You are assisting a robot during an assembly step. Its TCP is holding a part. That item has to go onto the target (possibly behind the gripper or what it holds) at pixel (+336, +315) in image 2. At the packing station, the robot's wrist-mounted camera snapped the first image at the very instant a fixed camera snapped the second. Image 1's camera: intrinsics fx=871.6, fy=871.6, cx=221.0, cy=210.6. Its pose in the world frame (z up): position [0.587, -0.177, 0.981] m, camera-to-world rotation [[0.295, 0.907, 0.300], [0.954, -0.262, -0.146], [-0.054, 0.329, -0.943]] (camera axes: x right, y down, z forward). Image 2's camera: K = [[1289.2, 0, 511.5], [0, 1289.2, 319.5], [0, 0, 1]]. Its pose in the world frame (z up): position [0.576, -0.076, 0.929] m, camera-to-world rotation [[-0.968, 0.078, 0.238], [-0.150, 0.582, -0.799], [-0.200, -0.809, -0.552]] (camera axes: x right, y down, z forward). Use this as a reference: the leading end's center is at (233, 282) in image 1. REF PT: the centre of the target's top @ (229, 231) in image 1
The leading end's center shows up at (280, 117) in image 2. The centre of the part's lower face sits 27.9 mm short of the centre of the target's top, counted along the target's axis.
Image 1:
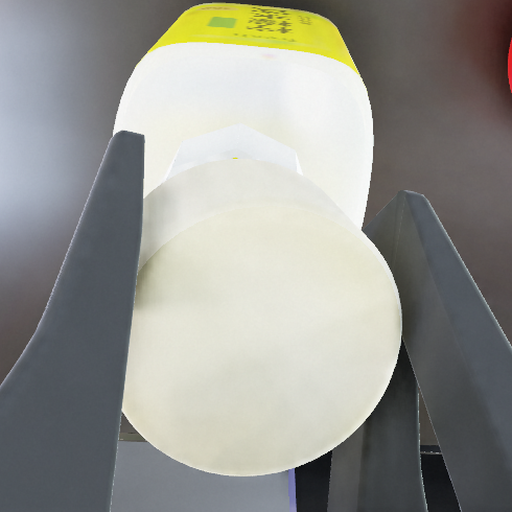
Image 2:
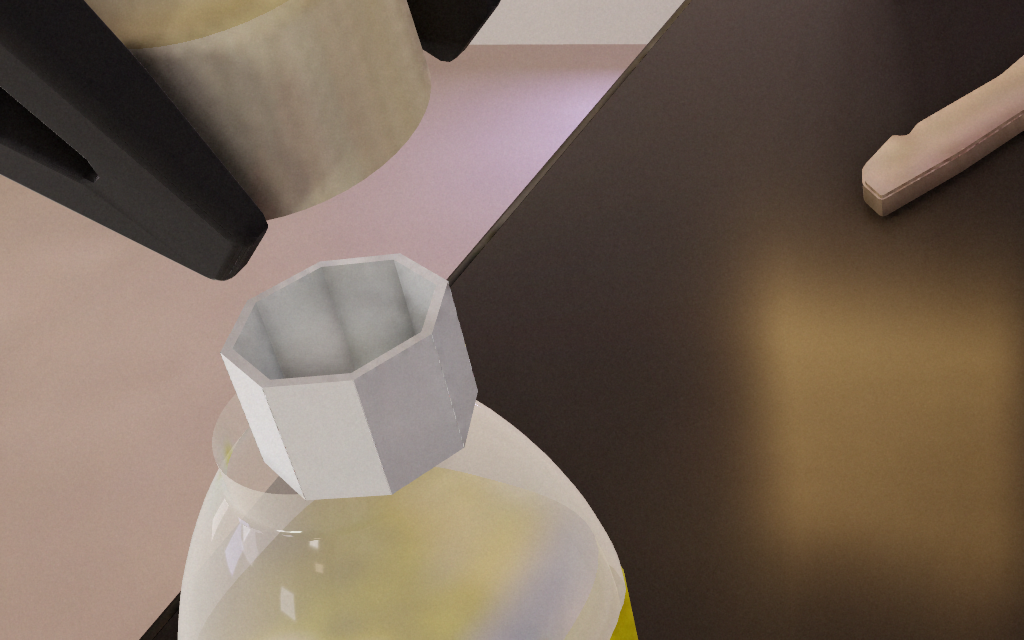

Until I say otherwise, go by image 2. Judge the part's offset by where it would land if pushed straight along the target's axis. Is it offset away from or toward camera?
Toward

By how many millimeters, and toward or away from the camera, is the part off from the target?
3.5 mm toward the camera.

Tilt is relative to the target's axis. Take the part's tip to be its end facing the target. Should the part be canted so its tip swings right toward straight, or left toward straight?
Left

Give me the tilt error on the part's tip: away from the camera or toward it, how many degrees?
Away from the camera, 10°

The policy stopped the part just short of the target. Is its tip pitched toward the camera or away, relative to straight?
Its tip is pitched away from the camera.

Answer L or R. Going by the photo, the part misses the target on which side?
R

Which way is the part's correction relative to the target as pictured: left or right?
Left
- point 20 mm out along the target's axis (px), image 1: (222, 280)
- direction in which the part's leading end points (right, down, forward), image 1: [-0.13, -0.27, 0.95]
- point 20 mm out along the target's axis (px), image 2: (287, 171)
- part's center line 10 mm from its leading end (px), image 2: (245, 39)
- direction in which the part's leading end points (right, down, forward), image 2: [0.22, 0.68, 0.70]
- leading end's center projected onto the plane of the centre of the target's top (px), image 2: (350, 327)
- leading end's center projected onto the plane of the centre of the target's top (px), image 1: (240, 213)
